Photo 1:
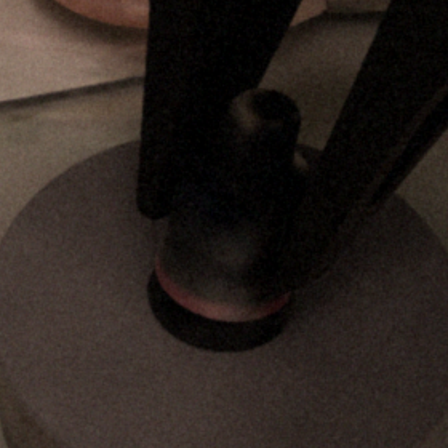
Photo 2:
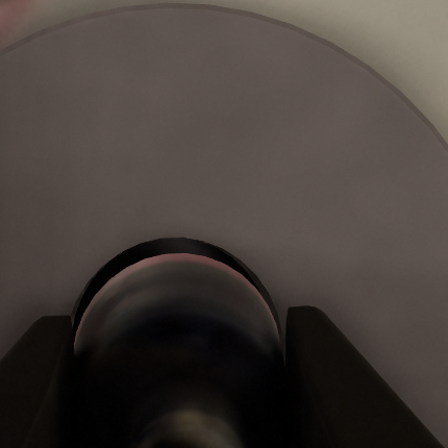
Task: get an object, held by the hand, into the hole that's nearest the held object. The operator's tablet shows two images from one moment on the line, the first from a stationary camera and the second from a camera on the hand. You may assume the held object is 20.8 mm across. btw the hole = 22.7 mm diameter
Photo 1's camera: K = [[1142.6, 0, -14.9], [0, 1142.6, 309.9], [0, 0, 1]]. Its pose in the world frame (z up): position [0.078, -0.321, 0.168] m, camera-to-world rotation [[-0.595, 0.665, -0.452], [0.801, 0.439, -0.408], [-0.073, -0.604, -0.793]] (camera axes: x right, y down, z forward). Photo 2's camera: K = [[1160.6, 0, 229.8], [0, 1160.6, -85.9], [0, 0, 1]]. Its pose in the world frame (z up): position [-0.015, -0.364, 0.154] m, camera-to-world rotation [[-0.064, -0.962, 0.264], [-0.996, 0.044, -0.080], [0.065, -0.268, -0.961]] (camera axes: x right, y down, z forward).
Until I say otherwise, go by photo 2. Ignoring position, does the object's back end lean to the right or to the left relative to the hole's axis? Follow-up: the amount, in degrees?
0 deg

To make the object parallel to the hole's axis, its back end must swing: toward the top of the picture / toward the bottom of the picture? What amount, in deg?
up, 11 deg
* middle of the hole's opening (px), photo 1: x=220, y=292
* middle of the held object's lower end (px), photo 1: x=222, y=276
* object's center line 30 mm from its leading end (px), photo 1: x=265, y=112
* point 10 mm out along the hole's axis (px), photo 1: x=227, y=251
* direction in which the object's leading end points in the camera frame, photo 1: [-0.05, 0.72, 0.69]
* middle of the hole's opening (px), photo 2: x=174, y=351
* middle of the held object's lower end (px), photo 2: x=177, y=357
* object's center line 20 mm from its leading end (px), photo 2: x=182, y=430
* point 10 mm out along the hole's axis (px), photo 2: x=176, y=361
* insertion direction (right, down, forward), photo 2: [-0.07, 0.27, 0.96]
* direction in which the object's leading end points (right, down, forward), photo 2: [-0.07, 0.08, 0.99]
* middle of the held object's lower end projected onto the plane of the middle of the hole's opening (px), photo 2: x=176, y=354
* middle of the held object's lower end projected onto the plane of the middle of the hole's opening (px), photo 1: x=220, y=290

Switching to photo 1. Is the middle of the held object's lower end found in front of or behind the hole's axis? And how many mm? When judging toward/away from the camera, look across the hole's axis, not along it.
0 mm
